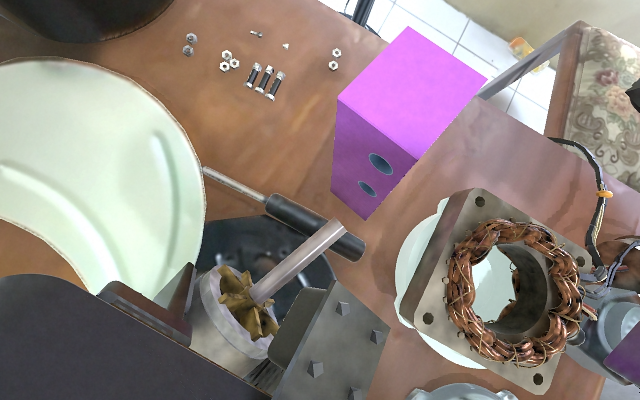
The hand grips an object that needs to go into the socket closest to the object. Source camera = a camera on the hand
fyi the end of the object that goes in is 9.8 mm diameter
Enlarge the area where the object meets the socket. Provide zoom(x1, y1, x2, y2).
zoom(300, 160, 430, 290)
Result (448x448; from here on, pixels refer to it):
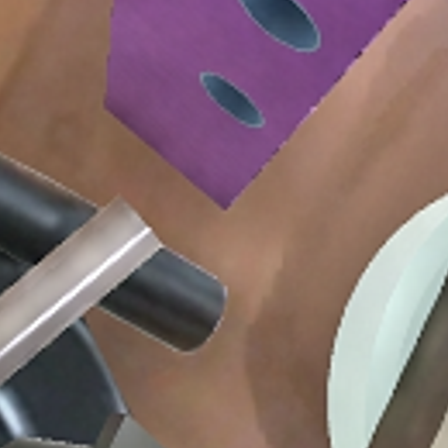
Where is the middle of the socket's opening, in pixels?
[231, 100]
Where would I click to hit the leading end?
[141, 219]
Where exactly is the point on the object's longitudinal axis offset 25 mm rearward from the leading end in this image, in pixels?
[13, 329]
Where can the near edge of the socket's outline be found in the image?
[239, 90]
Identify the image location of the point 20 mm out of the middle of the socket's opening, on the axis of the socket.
[149, 192]
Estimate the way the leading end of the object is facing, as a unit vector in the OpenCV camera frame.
[0.76, -0.65, 0.01]
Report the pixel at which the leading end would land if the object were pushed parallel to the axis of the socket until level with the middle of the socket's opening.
[247, 100]
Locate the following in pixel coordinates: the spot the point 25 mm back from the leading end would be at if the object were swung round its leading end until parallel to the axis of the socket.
[28, 348]
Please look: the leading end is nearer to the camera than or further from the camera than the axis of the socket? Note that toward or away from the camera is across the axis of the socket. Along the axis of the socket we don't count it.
nearer
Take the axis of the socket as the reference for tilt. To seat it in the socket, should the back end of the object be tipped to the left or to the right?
right
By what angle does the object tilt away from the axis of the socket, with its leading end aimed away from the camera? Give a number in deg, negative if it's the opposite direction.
-8
